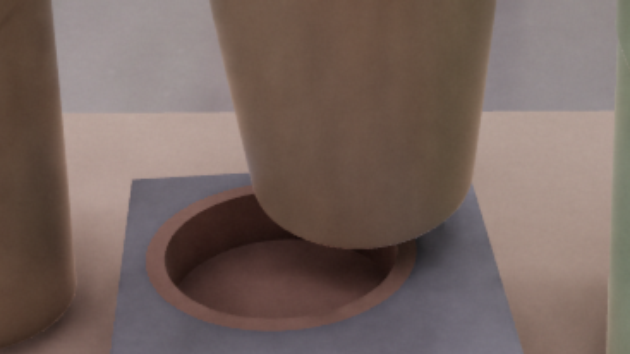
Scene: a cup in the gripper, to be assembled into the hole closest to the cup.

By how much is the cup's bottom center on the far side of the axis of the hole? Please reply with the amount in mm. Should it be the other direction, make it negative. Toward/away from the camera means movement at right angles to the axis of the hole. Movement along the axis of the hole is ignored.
+10.0

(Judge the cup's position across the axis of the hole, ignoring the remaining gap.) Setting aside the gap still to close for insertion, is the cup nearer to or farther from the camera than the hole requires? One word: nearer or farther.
farther

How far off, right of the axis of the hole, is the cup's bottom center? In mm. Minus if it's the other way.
+25.5

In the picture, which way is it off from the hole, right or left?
right

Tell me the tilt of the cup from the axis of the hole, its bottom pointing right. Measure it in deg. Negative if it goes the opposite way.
+2

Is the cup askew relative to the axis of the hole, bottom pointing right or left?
right

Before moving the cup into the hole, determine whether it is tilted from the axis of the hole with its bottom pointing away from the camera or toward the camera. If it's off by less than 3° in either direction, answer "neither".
away

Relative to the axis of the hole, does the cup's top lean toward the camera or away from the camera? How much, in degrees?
toward, 12°
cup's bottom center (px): x=361, y=173
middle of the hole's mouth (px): x=280, y=250
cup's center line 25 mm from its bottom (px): x=358, y=108
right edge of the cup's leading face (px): x=471, y=166
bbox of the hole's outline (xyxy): [164, 191, 396, 318]
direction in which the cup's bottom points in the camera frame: [0.07, 0.67, 0.74]
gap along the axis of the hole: 19.9 mm
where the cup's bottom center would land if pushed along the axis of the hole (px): x=362, y=229
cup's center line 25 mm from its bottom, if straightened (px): x=360, y=98
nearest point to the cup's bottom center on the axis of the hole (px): x=277, y=193
